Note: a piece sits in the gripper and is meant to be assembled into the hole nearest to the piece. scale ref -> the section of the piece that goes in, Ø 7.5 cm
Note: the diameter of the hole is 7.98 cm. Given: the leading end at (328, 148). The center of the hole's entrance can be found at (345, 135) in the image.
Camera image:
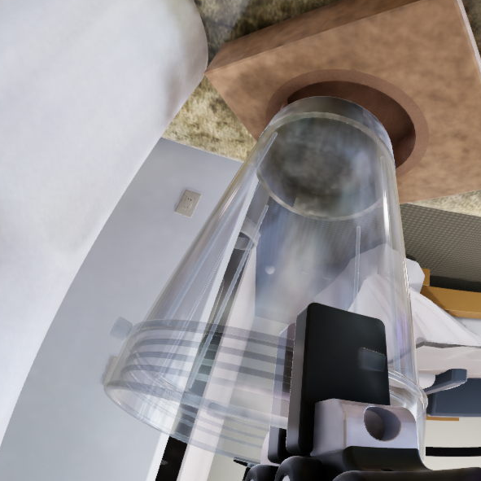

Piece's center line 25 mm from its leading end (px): (321, 177)
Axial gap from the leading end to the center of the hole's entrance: 10 mm
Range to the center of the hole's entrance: 23.3 cm
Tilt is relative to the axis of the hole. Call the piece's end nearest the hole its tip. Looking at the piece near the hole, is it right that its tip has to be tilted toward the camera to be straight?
Yes
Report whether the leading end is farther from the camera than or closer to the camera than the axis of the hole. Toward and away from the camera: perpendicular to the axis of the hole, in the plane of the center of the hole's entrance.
Farther
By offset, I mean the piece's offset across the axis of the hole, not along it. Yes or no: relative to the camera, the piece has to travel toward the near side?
Yes
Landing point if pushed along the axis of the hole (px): (331, 136)
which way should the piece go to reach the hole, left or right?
right
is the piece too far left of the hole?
yes
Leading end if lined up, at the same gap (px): (342, 147)
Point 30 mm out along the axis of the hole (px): (336, 176)
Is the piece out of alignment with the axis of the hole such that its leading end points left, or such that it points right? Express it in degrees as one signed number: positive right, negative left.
-1.0
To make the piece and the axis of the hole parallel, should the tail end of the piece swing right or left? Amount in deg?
1.0° left
